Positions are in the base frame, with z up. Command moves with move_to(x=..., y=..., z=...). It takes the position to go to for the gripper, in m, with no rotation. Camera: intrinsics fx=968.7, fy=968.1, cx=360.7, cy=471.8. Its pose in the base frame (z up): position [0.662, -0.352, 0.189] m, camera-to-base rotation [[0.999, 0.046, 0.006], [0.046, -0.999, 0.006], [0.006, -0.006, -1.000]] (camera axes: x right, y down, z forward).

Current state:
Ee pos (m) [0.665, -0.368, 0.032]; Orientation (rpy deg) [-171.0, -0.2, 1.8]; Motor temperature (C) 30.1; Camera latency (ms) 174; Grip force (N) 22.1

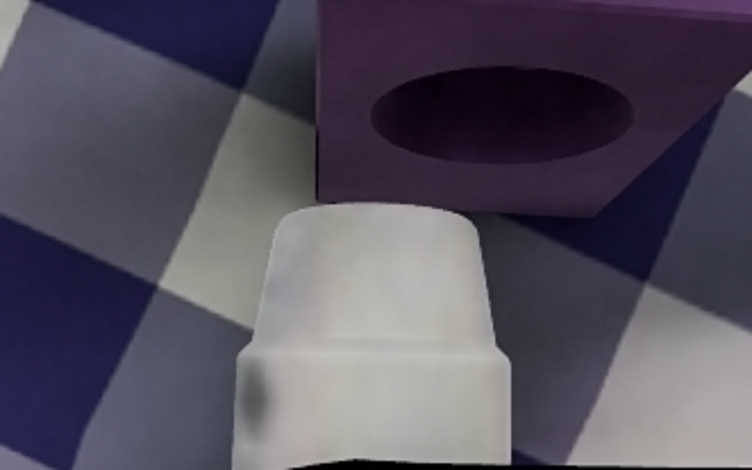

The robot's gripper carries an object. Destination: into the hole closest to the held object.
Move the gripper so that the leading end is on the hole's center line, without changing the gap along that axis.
move_to(x=0.682, y=-0.368, z=0.031)
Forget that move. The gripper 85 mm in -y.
move_to(x=0.665, y=-0.453, z=0.032)
